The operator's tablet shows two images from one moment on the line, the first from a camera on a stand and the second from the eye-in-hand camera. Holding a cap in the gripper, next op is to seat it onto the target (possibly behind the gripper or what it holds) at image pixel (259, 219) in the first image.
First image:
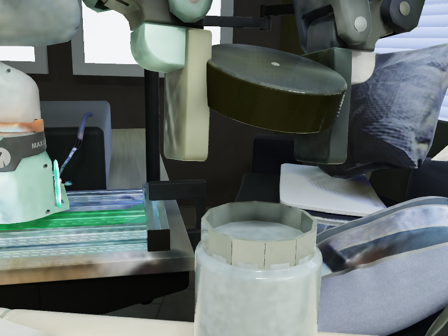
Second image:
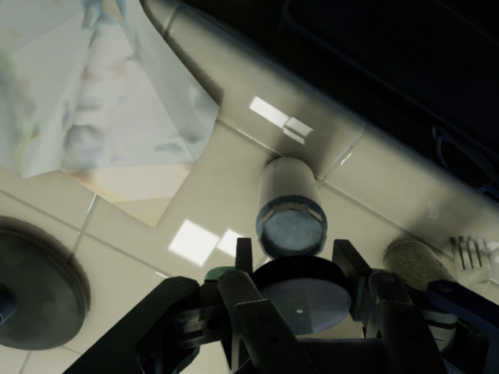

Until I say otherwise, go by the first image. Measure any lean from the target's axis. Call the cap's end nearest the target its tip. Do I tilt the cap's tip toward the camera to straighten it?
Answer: Yes.
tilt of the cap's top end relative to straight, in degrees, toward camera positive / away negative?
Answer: +11°
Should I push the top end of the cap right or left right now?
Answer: Left
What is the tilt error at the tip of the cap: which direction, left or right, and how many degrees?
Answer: Left, 11°
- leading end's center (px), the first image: (265, 103)
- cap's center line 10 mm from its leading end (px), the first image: (273, 72)
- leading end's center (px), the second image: (296, 285)
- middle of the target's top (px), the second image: (292, 238)
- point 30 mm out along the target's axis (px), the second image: (295, 272)
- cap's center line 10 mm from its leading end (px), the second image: (299, 305)
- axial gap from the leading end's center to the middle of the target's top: 38.5 mm
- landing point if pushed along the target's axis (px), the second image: (292, 239)
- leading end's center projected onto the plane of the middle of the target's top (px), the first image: (260, 220)
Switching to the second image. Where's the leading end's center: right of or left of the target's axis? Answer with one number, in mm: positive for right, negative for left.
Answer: -0.2
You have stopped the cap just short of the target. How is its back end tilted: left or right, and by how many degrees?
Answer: Right, 2°
